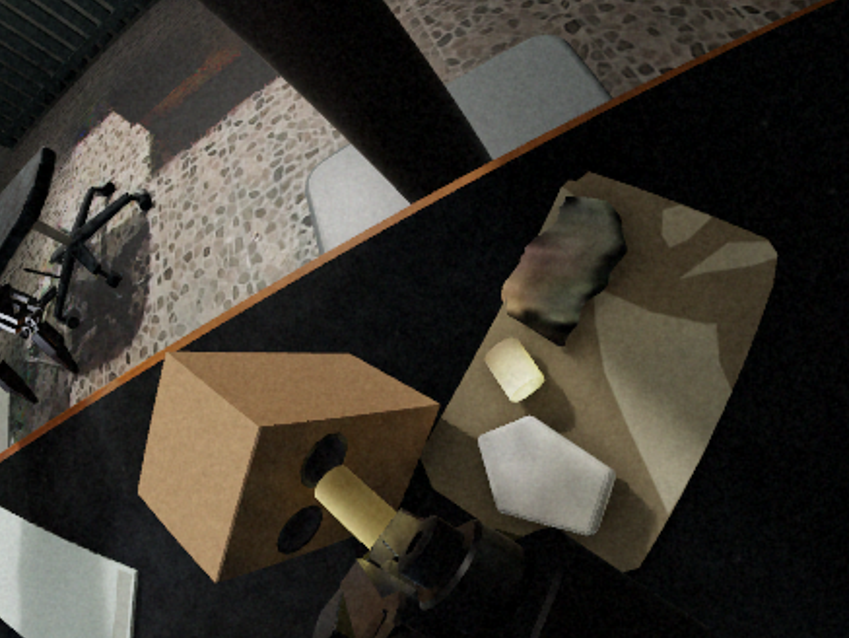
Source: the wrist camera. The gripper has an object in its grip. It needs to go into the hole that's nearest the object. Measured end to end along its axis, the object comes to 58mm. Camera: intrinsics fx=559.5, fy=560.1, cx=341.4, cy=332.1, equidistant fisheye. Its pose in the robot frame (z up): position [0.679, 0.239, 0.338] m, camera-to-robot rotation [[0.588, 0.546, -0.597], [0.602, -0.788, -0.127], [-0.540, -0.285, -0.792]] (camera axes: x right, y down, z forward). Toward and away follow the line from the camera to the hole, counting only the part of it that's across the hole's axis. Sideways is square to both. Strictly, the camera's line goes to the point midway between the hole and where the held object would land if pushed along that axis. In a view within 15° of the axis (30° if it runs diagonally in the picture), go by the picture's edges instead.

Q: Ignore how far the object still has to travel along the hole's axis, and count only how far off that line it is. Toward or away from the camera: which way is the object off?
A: Away from the camera
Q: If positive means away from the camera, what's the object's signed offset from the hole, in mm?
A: +3.7 mm
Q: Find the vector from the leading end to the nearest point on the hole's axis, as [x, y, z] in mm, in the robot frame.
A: [-1.0, 5.0, 2.4]
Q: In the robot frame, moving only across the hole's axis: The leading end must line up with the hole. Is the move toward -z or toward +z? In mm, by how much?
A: +z, 2.4 mm
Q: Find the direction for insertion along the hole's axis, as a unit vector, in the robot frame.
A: [-0.98, -0.21, 0.00]
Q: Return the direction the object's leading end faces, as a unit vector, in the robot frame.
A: [-1.00, -0.09, 0.04]
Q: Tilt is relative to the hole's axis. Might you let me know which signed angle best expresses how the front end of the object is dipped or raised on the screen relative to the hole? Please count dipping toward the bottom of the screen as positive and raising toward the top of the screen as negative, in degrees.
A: -5.9°
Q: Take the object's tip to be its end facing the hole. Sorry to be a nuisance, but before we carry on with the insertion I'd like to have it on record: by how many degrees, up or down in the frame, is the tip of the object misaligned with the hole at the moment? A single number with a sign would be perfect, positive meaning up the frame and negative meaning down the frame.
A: +5.9°
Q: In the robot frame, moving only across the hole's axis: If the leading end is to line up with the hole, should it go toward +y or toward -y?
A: +y
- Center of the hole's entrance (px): (324,460)
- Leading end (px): (331,482)
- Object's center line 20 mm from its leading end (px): (374,522)
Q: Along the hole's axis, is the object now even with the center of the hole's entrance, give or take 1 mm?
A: No
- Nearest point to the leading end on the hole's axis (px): (334,468)
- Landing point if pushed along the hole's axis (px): (321,474)
